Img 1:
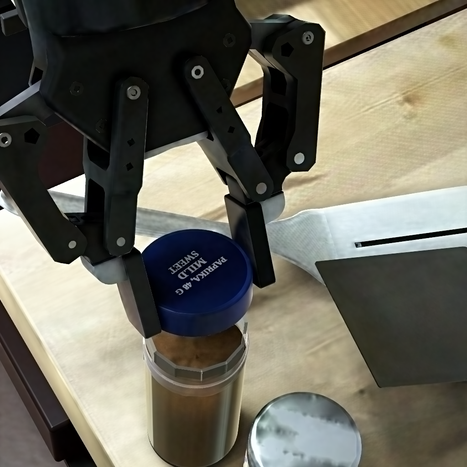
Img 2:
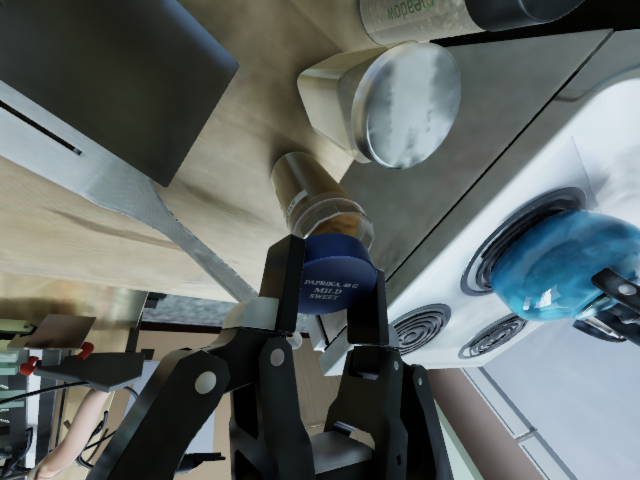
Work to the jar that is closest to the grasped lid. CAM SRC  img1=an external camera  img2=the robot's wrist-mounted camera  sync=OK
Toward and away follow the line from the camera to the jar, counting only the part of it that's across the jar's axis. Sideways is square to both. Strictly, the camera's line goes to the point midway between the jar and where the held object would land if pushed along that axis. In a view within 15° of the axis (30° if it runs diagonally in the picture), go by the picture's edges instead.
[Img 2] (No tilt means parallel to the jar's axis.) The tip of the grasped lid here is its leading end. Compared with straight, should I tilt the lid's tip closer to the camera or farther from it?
Farther from the camera.
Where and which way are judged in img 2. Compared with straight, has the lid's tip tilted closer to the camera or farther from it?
Closer to the camera.
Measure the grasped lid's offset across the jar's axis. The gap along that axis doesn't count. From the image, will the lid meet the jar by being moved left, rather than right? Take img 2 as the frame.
No
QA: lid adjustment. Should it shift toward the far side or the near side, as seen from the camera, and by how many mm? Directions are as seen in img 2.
Near side, 2 mm
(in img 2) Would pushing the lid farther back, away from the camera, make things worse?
Yes
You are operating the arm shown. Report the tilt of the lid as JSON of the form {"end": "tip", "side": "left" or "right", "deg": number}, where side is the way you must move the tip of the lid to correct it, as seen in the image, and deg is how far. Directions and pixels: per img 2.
{"end": "tip", "side": "left", "deg": 9}
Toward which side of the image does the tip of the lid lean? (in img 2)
Right
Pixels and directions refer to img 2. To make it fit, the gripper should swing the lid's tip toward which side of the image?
Left
